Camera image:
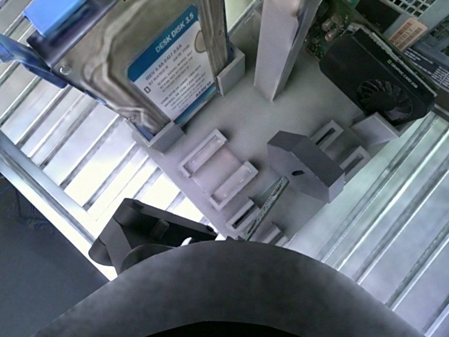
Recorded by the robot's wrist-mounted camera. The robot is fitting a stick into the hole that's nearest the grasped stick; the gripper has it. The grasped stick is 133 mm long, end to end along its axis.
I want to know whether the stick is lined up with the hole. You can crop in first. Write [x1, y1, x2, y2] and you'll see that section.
[180, 130, 320, 270]
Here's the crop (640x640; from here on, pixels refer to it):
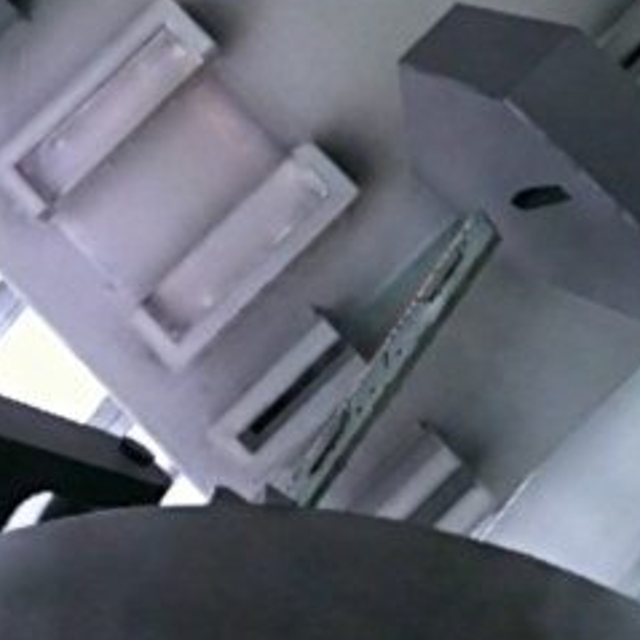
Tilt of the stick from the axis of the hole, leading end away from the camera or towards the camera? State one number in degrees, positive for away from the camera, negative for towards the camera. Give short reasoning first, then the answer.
If it were straight, the stick would be seen about 80° from end-on
It's seen about 94° from end-on
Its back end leans 94 - 80 = 14° away from the camera, so its leading end points towards the camera
So: -14
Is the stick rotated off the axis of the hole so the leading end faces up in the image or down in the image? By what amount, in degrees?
10° up
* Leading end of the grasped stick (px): (489, 220)
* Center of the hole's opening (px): (535, 197)
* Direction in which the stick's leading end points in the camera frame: [0.52, -0.84, -0.19]
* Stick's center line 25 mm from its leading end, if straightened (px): (381, 327)
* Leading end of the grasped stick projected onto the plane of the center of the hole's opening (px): (523, 186)
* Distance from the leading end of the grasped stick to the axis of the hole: 2.6 mm
